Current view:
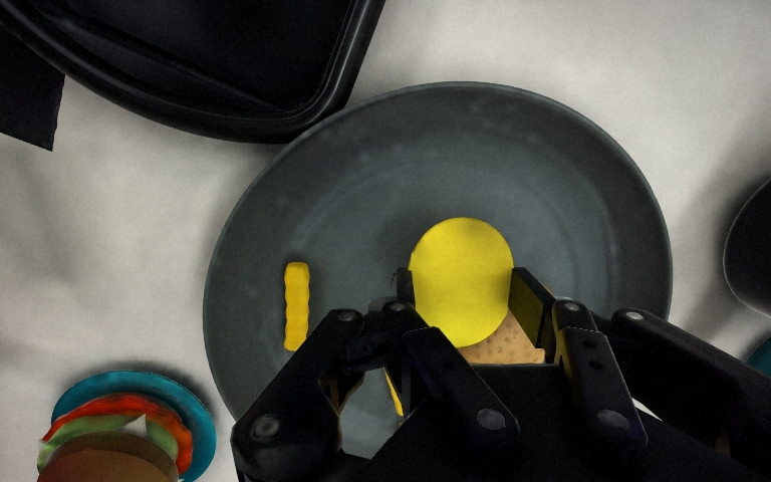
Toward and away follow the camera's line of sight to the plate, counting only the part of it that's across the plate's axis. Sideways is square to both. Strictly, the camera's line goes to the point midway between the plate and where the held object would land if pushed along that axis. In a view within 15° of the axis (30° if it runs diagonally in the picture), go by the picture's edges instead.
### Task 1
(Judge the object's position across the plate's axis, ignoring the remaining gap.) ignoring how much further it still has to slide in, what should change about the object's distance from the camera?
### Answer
make it farther

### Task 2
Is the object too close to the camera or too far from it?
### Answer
Too close

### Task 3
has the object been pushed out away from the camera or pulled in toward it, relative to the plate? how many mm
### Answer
pulled in toward the camera, 25.8 mm

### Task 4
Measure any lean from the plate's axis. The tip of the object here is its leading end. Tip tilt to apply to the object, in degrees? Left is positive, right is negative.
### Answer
+4°

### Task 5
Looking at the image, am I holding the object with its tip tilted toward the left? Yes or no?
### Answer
No

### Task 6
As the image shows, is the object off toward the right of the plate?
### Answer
Yes

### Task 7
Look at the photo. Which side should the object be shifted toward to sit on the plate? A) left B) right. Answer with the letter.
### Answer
A
